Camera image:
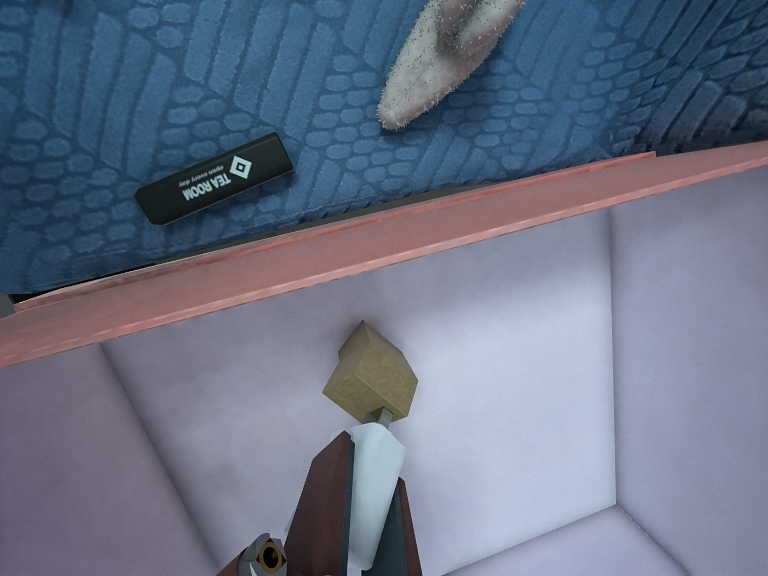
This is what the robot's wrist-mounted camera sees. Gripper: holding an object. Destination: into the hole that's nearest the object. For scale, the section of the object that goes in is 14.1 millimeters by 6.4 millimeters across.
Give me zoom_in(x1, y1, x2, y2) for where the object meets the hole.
zoom_in(310, 390, 430, 510)
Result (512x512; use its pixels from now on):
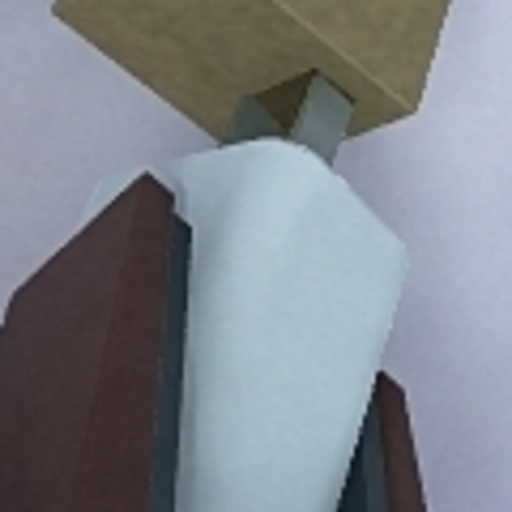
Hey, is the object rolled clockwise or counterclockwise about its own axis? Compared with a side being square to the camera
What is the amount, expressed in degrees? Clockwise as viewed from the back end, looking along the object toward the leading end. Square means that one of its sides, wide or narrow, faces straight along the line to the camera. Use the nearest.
Clockwise, 35.7 degrees
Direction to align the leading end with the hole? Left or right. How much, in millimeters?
0 mm
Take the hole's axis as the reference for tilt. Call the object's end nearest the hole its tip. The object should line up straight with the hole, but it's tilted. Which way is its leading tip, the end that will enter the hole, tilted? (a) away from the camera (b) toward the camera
a
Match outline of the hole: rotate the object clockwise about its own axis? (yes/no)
No
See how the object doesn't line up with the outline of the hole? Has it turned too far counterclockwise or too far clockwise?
clockwise
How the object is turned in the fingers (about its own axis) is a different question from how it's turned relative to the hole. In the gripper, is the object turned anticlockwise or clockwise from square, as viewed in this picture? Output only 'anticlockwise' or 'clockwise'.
clockwise
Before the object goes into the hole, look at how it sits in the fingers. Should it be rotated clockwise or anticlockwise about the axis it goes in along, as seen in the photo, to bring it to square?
It should be rotated anticlockwise.
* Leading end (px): (296, 100)
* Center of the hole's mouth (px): (300, 100)
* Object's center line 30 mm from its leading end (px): (201, 336)
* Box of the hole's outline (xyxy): [245, 67, 358, 130]
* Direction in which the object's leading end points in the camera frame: [0.33, -0.53, 0.78]
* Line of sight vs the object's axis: 57.9 degrees
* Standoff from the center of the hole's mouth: 1 mm
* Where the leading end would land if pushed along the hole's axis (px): (300, 91)
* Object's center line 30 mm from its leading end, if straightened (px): (203, 344)
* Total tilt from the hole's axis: 2.9 degrees
